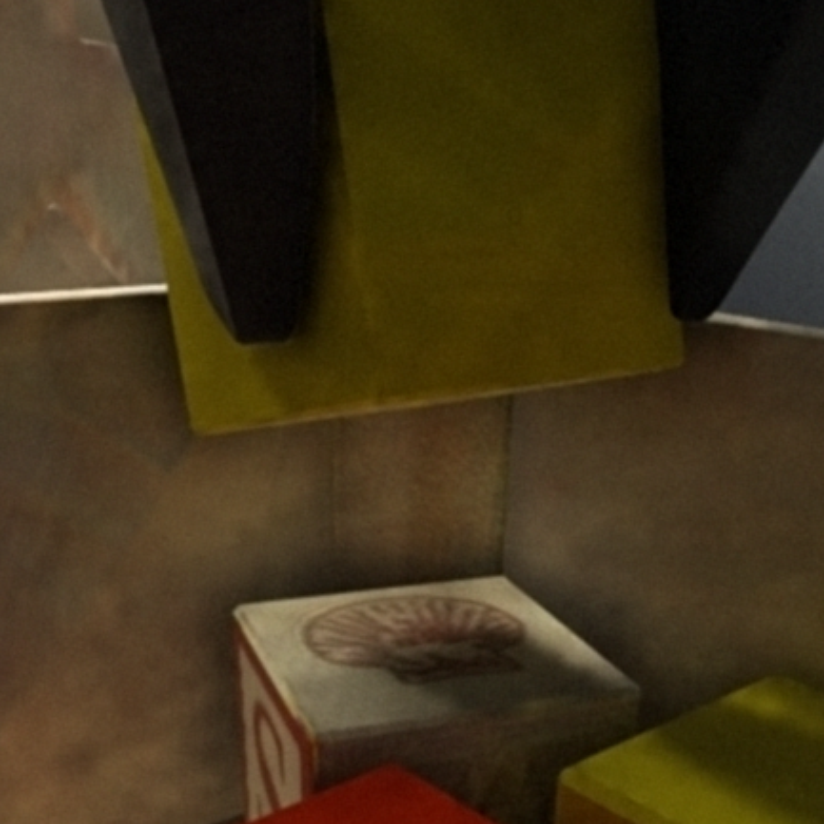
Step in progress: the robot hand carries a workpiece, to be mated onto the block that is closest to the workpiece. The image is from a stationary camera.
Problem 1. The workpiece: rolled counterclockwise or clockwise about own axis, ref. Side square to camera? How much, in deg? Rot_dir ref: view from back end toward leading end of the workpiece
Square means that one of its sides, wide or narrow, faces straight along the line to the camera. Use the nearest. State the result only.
counterclockwise, 36°
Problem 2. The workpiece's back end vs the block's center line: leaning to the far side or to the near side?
far side
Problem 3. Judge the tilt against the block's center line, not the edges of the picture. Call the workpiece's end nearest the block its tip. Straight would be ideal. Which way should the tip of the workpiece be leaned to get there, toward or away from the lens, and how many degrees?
Away from the lens, 13°
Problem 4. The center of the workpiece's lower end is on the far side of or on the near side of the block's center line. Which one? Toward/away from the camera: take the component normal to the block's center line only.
near side
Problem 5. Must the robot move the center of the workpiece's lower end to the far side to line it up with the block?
yes
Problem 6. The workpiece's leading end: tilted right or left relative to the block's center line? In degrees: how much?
right, 9°
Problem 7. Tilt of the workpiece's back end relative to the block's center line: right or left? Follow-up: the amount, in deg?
left, 9°
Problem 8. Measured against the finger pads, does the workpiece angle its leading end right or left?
right
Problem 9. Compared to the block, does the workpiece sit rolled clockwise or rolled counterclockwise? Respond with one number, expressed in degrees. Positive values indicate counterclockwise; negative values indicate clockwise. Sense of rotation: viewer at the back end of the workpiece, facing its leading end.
16
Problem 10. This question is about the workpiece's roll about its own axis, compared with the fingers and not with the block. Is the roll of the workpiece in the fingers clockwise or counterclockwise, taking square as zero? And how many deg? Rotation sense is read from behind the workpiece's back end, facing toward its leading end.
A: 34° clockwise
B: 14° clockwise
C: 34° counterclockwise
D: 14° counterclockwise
D
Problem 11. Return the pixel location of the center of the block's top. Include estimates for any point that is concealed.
(423, 642)
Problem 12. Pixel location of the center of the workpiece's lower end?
(428, 402)
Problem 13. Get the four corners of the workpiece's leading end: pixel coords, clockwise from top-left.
(189, 436), (378, 405), (688, 365), (461, 401)
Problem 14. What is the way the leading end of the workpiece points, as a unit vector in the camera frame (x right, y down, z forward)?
[0.14, 0.97, 0.22]
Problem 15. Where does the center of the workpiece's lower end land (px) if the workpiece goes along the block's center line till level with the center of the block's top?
(422, 655)
